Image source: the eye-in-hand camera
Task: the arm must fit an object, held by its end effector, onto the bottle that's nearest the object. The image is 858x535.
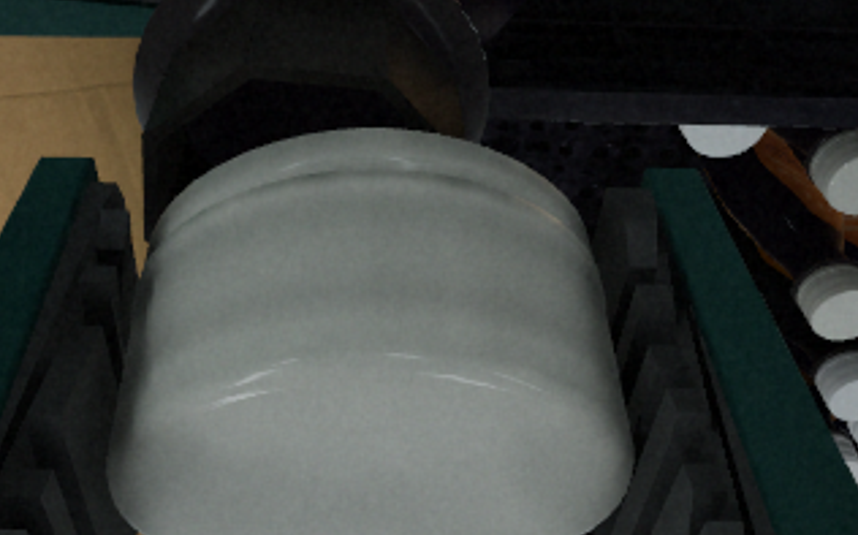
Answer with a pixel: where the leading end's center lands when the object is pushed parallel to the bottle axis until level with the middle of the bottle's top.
(371, 207)

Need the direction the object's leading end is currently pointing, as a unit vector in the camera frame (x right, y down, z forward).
[-0.03, -0.68, 0.73]

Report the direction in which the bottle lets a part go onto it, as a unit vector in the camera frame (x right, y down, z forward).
[-0.01, -0.52, 0.85]

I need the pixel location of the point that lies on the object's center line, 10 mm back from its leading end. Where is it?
(371, 386)

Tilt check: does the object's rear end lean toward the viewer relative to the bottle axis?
no

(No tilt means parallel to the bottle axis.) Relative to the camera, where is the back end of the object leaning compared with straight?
Away from the camera

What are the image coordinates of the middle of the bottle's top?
(304, 205)

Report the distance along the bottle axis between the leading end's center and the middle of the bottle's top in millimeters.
8.9 mm

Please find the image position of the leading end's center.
(370, 275)

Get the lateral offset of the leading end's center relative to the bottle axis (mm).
6.2
